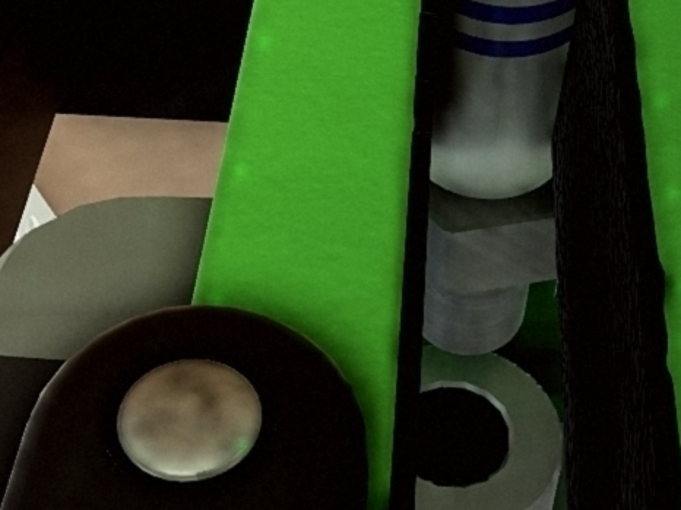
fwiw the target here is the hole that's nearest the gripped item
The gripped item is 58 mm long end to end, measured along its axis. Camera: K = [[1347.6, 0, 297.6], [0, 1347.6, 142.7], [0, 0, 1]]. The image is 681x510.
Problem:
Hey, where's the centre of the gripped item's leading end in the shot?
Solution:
[466, 306]
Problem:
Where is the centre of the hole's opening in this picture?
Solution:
[452, 433]
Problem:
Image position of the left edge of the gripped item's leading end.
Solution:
[408, 299]
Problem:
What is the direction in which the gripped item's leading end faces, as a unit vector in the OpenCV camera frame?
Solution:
[0.04, 0.60, 0.80]
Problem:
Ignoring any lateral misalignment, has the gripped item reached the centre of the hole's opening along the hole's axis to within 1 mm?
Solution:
No
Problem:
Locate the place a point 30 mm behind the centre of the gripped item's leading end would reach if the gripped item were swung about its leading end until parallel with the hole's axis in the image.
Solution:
[489, 42]
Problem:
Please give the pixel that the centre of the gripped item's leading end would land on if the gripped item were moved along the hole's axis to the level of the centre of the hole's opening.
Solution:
[458, 390]
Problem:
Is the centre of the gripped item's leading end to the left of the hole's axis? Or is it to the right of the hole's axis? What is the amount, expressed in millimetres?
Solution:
Right, 0.2 mm
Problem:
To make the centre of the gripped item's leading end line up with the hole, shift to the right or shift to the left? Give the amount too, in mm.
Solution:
Left, 0.2 mm
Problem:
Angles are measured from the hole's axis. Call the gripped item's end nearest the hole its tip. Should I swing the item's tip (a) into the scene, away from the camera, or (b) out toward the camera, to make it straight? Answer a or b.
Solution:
b
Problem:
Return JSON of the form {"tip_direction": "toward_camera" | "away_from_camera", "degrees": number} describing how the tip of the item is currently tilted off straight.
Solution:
{"tip_direction": "away_from_camera", "degrees": 8}
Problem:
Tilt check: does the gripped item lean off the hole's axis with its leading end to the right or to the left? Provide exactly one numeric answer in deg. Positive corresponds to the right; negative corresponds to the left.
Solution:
-1
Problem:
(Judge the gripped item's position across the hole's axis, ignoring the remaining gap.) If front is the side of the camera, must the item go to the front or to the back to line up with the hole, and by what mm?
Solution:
To the front, 4.7 mm.
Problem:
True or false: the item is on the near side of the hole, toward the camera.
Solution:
False
